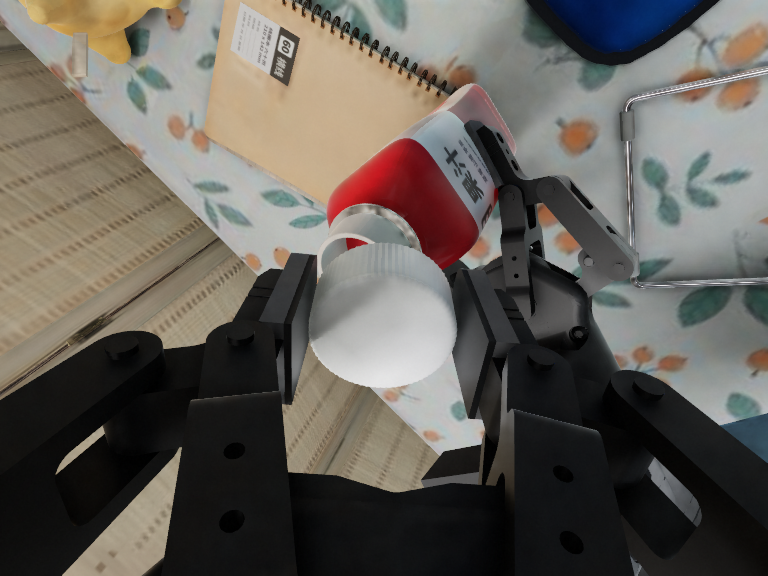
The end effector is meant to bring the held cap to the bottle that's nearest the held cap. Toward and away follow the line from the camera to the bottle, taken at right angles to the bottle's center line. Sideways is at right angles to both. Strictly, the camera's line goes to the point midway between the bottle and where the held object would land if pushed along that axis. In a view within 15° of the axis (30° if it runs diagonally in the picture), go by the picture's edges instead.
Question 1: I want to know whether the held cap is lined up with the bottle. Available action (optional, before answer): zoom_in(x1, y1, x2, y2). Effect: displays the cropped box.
zoom_in(200, 90, 550, 440)
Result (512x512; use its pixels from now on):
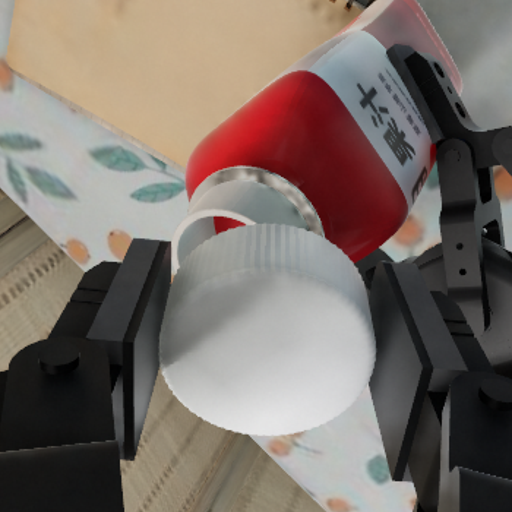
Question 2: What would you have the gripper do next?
Tilt the held cap's rear end 17° left and 11° farther from the camera, pivoting on its leading end. Move the held cap 13 mm left and 18 mm farther from the camera. Then push it straight on.
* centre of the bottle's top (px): (227, 268)
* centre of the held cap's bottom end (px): (267, 310)
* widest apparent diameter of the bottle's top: 132 px
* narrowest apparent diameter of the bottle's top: 99 px
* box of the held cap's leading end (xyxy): [168, 222, 367, 383]
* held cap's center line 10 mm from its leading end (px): (267, 340)
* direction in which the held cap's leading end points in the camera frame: [0.01, -0.57, 0.82]
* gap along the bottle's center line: 24 mm
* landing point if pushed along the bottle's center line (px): (305, 252)
